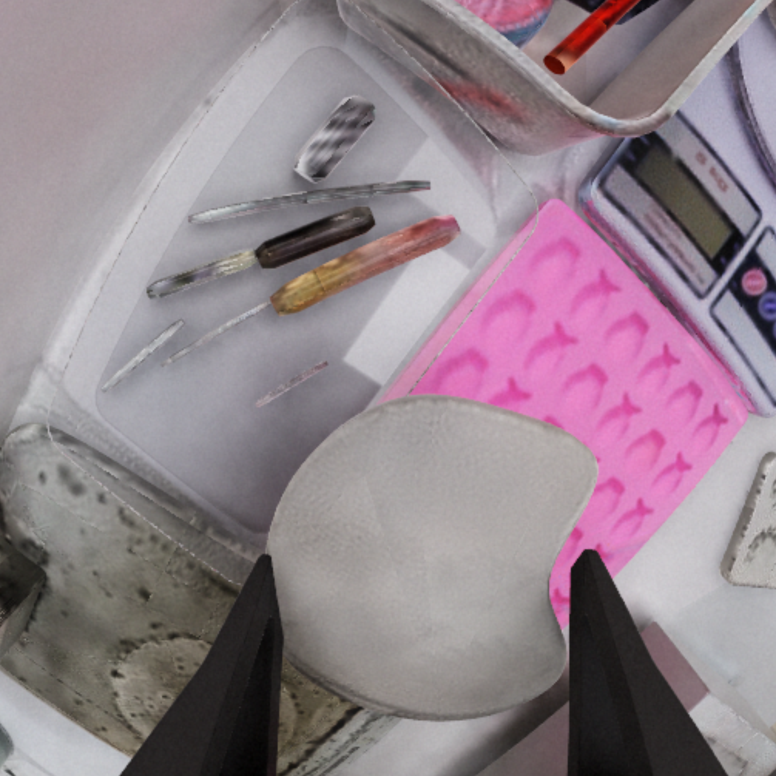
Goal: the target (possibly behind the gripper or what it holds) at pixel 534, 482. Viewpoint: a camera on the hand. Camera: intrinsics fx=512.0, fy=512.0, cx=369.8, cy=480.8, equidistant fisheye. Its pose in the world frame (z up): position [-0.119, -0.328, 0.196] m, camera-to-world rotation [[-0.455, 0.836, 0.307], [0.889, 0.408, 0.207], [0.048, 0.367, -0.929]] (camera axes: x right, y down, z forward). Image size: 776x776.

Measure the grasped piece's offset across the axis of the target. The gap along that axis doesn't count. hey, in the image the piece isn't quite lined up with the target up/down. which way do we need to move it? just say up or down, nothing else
down
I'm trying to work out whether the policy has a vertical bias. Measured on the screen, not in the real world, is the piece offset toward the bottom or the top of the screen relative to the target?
Top
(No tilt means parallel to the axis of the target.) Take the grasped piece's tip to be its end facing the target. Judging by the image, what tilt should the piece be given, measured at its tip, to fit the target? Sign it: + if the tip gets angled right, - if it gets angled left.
-9°
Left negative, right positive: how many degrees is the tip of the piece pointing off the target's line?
9°
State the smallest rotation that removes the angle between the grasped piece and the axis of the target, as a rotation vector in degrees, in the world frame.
[-7, -5, 0]
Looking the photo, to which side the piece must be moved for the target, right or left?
Right
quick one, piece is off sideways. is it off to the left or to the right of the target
to the left
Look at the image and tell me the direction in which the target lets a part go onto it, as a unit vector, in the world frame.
[0.00, 0.00, -1.00]
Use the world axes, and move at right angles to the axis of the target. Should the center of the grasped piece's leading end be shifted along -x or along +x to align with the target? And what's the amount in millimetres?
-x, 19.2 mm
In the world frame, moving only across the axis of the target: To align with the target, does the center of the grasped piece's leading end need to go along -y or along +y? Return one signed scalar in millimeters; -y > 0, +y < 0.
-52.1
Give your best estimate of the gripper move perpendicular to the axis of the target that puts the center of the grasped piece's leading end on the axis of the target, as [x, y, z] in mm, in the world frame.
[-19.2, 52.1, 0.0]
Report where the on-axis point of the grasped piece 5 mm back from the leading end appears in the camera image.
(438,587)
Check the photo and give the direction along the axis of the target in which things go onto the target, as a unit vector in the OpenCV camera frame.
[-0.05, -0.37, 0.93]
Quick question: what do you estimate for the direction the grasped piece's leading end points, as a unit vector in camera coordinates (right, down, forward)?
[0.10, -0.39, 0.92]
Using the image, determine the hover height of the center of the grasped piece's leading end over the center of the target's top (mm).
79.3 mm
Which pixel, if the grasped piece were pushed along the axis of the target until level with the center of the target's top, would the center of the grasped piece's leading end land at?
(404,469)
